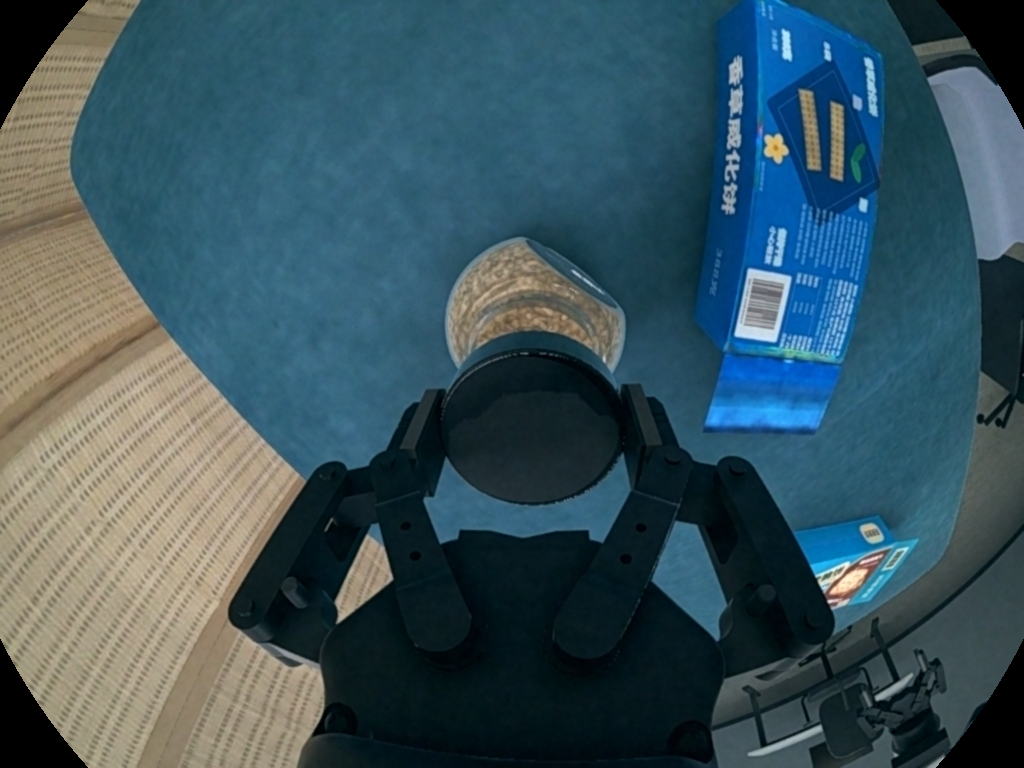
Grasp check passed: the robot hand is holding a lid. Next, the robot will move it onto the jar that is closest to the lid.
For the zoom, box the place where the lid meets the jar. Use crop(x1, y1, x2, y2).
crop(370, 250, 650, 530)
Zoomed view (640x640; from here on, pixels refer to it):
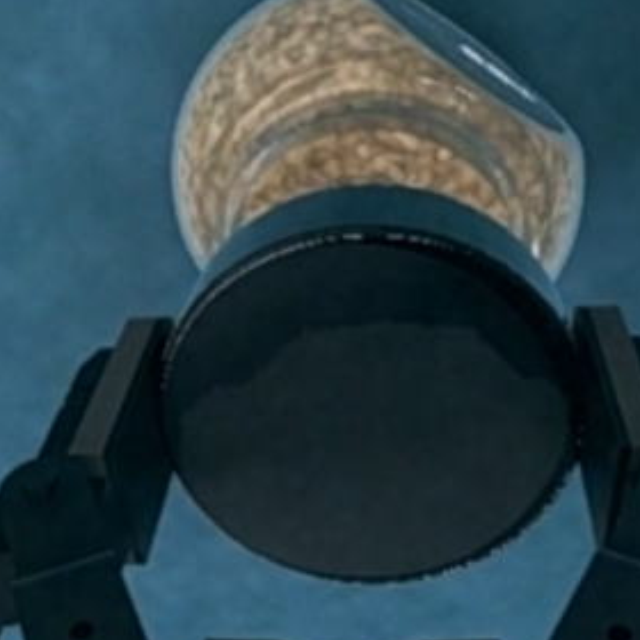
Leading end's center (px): (374, 368)
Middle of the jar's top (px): (371, 272)
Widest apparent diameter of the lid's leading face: 389 px
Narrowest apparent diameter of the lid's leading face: 336 px
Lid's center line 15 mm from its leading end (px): (371, 418)
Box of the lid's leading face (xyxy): [181, 181, 570, 518]
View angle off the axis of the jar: 25.6°
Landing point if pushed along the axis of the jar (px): (378, 306)

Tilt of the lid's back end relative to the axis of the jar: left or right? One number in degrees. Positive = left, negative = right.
0.2

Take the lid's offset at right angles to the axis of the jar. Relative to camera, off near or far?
Far

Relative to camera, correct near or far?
Near

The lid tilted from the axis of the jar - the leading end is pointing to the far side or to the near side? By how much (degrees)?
Far side, 0.7°
